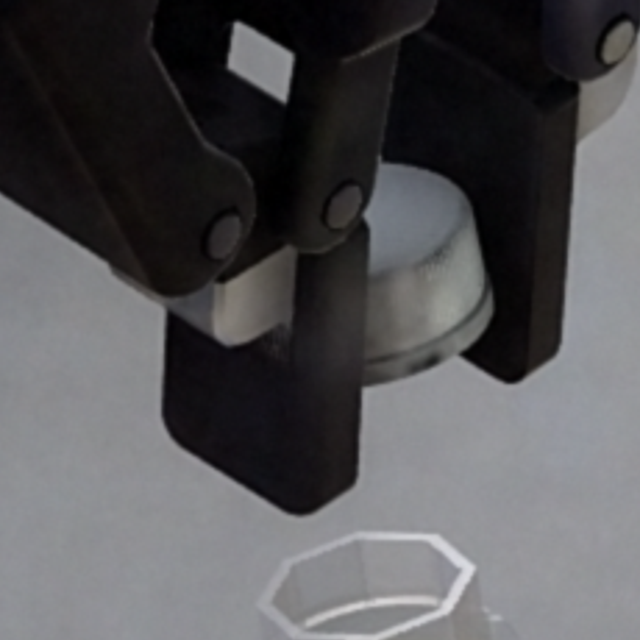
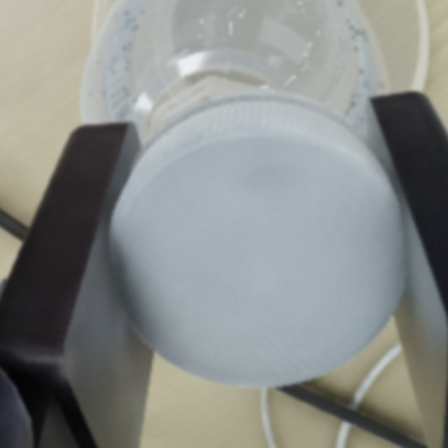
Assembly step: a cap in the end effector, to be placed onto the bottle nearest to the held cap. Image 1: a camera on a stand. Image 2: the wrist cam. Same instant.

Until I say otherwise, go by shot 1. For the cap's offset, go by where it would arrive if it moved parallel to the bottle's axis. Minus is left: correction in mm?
-3.9 mm
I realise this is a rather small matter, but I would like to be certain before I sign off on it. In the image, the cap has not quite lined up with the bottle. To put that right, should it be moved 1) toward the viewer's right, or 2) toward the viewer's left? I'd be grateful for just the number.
2
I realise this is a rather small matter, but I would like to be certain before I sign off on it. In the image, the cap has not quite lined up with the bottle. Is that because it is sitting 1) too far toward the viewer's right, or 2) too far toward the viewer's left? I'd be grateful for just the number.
1
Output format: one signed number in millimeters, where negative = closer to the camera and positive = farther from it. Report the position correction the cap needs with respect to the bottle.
-5.3
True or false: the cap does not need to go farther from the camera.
True
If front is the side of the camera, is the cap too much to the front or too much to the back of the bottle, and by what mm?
Too much to the back, 5.3 mm.
